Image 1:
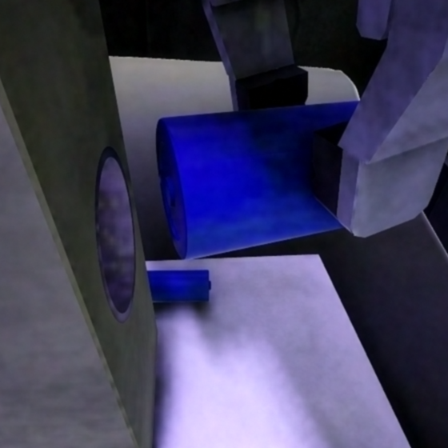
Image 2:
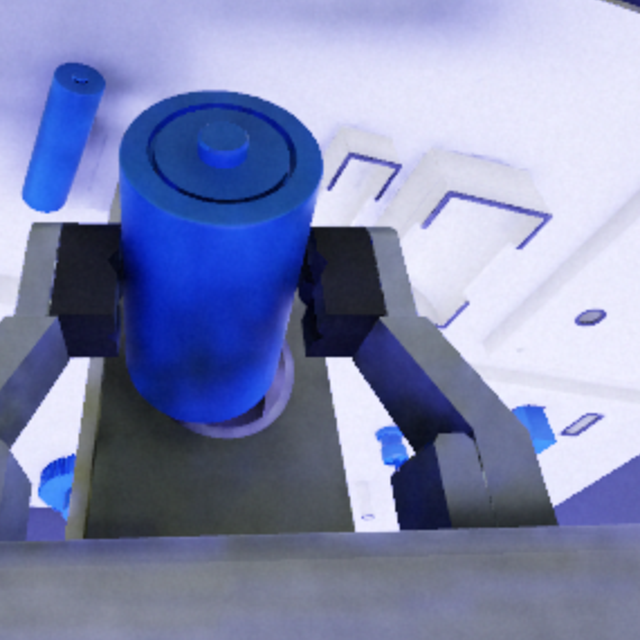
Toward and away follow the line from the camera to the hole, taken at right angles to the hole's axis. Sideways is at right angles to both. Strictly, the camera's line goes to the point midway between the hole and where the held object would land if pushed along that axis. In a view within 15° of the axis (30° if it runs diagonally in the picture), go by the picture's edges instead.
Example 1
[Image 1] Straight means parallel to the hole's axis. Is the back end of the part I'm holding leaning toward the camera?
No.

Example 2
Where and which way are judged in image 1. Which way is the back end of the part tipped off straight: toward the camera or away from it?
The back end is tipped away from the camera.

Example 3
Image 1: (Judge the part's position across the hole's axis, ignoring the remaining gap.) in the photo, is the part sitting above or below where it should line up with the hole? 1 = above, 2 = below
1

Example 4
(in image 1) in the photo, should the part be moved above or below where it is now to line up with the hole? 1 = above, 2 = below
2

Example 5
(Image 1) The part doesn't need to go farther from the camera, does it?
No, it doesn't.

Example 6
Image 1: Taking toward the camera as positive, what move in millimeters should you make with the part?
1.9 mm

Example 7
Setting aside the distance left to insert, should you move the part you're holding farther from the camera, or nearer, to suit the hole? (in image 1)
Nearer

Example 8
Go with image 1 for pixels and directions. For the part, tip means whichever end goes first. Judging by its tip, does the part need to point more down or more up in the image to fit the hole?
up
